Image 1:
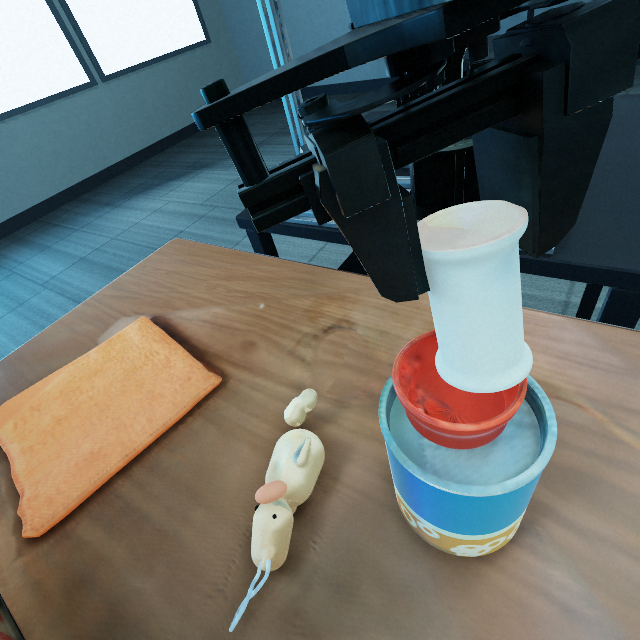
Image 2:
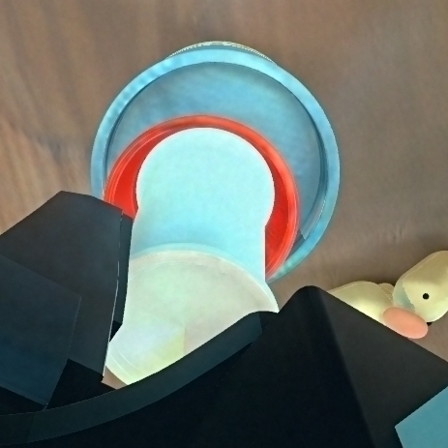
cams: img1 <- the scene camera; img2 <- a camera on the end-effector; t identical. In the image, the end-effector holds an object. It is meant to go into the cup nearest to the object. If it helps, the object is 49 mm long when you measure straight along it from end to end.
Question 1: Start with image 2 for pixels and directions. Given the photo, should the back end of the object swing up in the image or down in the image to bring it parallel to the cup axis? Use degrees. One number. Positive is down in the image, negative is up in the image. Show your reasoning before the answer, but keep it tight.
Leading end at [205, 192]
30 mm back along its center line: [194, 266]
If it were straight, that would be at [200, 235]
The difference has a component of 32.2 px down in the image
At about 5.44 px/mm, that's 32.2 / 5.44 = 5.9 mm
Its back end leans asin(5.9 / 30) = 11° that way, so its leading end points up in the image
Final answer: -11
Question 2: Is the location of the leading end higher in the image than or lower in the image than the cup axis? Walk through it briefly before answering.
Leading end at [205, 192], cup at [200, 216]
Gap along the axis ≈ 14.7 mm
Pushed straight in, it lands at [206, 176]
Its miss has a component of 40.2 px up in the image
Scale that way ≈ 4.1 px/mm
Offset = 40.2 / 4.1 = 9.8 mm
Final answer: Higher
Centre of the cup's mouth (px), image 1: [455, 371]
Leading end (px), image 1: [481, 360]
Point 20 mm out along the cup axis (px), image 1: [457, 335]
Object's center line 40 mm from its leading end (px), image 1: [467, 254]
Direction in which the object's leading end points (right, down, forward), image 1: [0.32, 0.79, 0.51]
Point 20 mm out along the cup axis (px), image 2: [197, 243]
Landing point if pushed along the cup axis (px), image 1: [478, 387]
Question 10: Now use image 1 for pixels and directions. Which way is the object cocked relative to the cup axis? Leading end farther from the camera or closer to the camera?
Closer
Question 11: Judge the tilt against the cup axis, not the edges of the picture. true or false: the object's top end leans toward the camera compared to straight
false
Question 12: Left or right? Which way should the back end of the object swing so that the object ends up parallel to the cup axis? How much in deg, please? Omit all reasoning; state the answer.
Right, 9 deg
